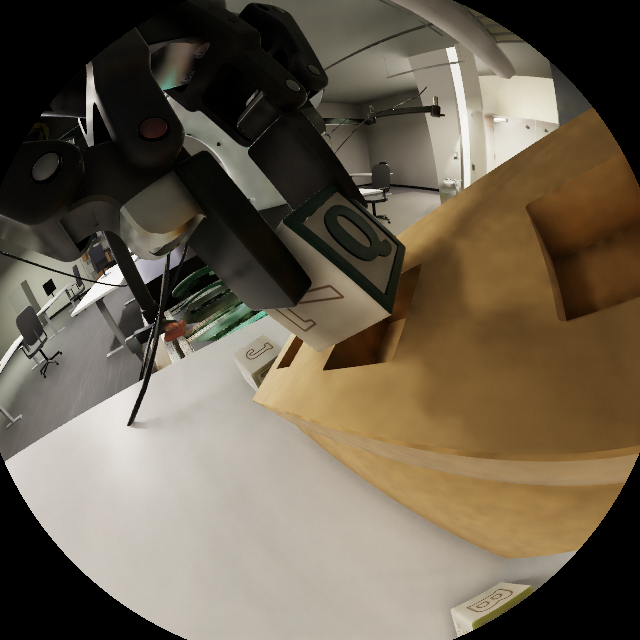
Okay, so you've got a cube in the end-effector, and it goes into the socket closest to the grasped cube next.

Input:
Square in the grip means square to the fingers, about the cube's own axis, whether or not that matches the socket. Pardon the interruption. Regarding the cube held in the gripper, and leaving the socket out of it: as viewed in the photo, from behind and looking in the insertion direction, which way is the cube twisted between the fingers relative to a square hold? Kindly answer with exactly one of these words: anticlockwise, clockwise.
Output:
anticlockwise
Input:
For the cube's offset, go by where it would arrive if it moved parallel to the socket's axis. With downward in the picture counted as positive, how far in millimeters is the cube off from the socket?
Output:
-3 mm
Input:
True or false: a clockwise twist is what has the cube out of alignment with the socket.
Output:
False
